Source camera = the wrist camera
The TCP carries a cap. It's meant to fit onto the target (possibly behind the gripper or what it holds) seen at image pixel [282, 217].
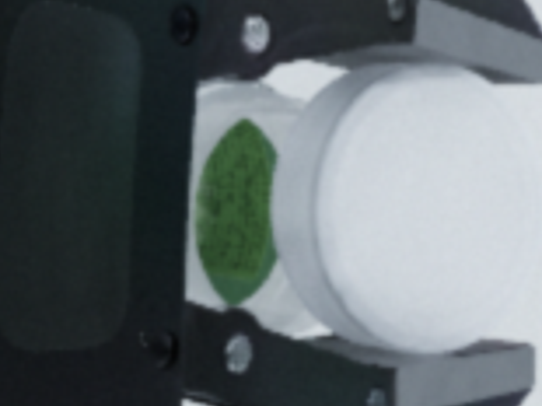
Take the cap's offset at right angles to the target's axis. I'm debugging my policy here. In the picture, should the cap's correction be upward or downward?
Downward
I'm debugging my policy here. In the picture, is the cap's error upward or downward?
Upward
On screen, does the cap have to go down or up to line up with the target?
Down
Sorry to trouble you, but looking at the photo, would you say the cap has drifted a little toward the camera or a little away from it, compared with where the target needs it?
away
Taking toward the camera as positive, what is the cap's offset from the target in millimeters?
-7 mm
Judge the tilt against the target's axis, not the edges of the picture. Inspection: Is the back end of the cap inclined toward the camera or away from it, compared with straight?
The back end is inclined 8° toward the camera.
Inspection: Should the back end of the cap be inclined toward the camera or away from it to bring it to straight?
The back end should be inclined 8° away from the camera.
